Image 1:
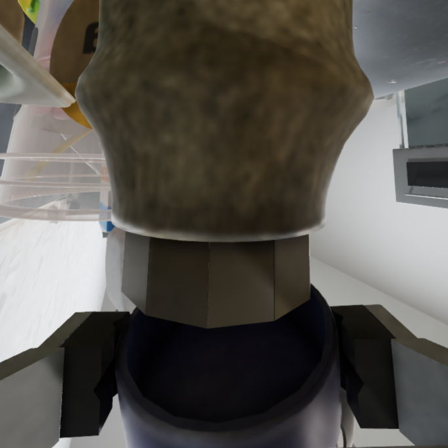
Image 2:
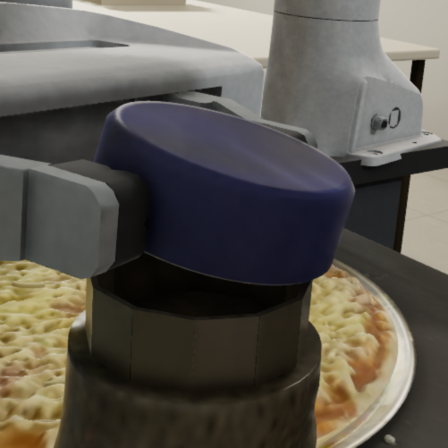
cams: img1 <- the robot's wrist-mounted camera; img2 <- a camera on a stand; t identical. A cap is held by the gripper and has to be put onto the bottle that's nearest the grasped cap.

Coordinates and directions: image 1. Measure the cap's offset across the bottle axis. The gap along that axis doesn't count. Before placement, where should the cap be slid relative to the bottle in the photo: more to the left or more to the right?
It should be slid more to the left.

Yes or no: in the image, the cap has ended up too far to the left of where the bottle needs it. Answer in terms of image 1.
No

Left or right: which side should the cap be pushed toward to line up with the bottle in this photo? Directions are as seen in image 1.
left

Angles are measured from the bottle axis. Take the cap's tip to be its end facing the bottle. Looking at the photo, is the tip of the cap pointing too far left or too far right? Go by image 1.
It's pointing too far left.

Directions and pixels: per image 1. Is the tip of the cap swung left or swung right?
It's swung left.

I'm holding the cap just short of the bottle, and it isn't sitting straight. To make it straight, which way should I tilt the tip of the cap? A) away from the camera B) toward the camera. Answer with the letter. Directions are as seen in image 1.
A

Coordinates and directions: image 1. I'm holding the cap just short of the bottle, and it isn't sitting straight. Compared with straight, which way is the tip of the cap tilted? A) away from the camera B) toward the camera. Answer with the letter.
B
